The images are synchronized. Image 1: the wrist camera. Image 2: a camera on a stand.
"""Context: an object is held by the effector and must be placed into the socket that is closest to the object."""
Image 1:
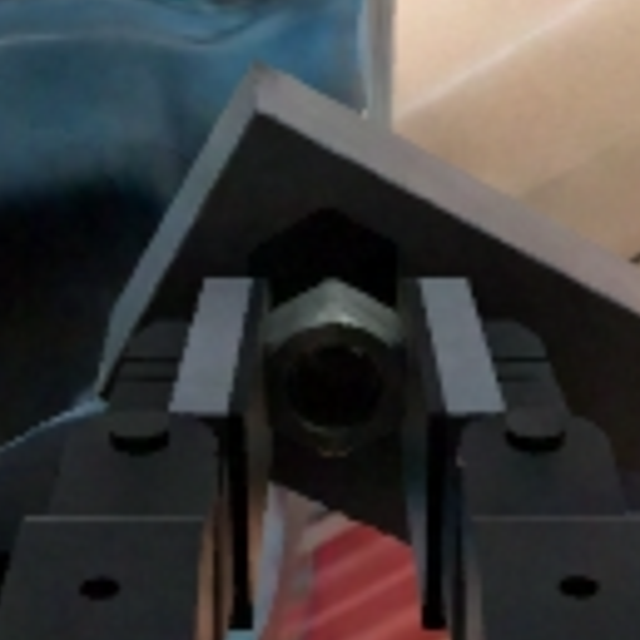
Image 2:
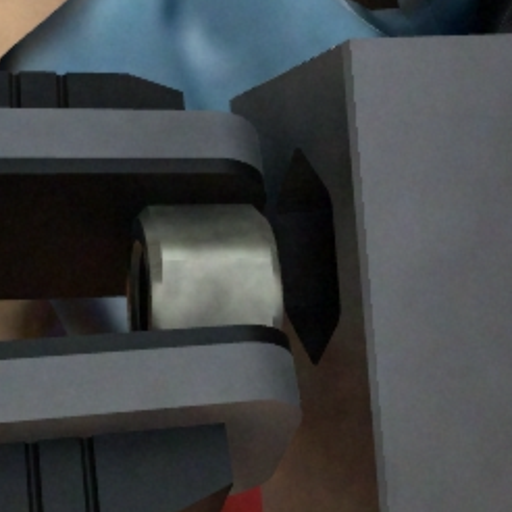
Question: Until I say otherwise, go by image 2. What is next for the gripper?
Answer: Tilt the object's rear end 3° down in the image, pivoting on its leading end. Move the object 3.1 mm up in the image and 4.7 mm toward the camera. Then push it straight in.
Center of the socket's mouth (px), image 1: (325, 291)
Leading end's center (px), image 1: (332, 348)
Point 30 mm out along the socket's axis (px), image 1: (344, 406)
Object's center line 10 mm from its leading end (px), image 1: (333, 384)
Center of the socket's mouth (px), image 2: (306, 256)
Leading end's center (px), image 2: (261, 295)
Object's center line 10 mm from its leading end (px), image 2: (150, 300)
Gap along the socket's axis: 3.1 mm
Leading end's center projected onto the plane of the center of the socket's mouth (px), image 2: (294, 292)
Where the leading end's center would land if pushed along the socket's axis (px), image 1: (331, 338)
